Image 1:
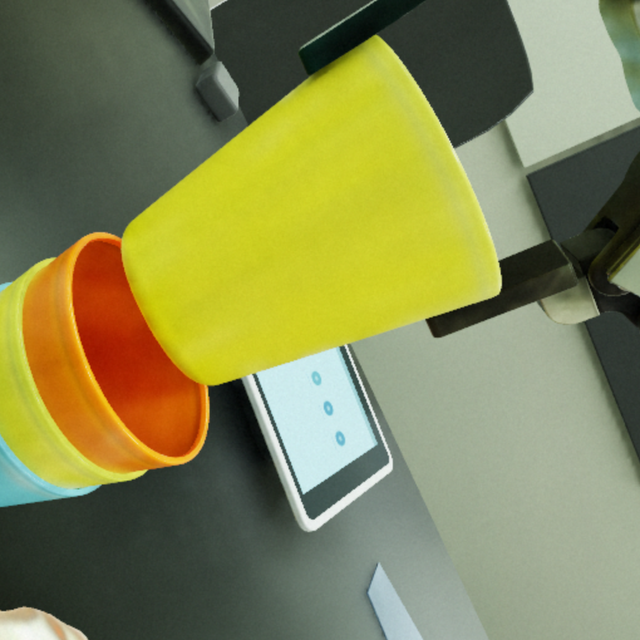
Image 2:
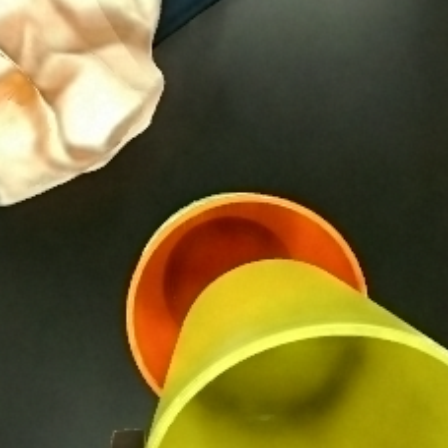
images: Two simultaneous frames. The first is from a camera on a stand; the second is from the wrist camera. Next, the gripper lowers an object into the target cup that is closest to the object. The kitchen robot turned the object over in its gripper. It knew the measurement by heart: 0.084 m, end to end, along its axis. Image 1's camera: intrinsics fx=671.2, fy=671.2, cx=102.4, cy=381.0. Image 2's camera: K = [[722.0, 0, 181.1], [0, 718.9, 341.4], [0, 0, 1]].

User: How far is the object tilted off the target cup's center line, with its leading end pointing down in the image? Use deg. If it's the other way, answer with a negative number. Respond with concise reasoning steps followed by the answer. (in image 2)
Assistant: Leading end at (270, 342)
50 mm back along its center line: (298, 420)
If it were straight, that would be at (297, 387)
The difference has a component of 34.1 px down in the image
At about 3.88 px/mm, that's 34.1 / 3.88 = 8.8 mm
Its tail end leans asin(8.8 / 50) = 10° that way, so its leading end points up in the image
Answer: -10
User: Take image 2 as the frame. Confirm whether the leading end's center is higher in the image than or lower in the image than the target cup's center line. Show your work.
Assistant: Leading end at (270, 342), target cup at (247, 317)
Gap along the axis ≈ 7.7 mm
Pushed straight in, it lands at (267, 337)
Its miss has a component of 19.8 px down in the image
Scale that way ≈ 3.04 px/mm
Offset = 19.8 / 3.04 = 6.5 mm
Answer: Lower
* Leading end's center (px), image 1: (162, 310)
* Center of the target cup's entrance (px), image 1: (146, 345)
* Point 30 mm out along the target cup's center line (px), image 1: (231, 308)
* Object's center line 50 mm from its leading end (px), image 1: (311, 230)
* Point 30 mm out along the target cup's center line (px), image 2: (258, 337)
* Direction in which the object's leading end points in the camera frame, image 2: [-0.02, -0.39, 0.92]
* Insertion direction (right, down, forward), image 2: [-0.01, -0.22, 0.98]
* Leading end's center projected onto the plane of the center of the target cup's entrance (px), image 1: (142, 319)
